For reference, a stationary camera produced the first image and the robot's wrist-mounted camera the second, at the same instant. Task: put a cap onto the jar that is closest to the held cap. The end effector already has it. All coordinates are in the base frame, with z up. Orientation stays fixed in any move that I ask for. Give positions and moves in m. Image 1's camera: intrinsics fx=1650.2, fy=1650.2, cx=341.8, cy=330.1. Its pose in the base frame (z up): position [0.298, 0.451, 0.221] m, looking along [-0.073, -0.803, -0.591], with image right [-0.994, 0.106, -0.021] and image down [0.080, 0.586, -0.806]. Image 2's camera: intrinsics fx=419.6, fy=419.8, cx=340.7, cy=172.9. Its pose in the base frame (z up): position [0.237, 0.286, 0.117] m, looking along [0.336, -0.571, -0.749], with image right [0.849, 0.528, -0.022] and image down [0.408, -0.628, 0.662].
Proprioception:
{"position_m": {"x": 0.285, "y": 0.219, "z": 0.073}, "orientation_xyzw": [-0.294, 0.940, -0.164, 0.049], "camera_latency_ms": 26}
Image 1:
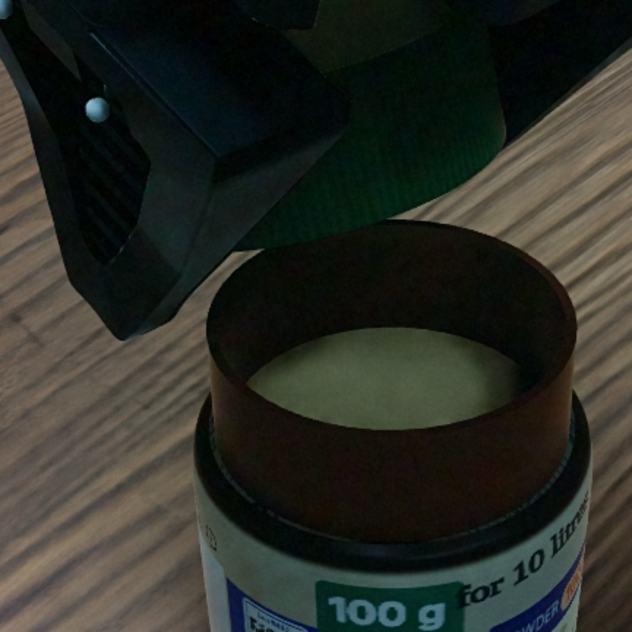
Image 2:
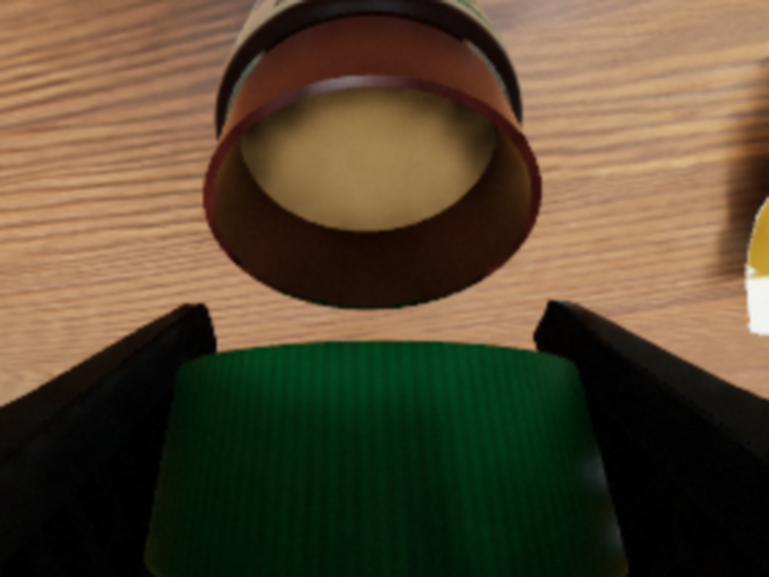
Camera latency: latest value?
26 ms
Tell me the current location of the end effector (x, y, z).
{"x": 0.285, "y": 0.219, "z": 0.073}
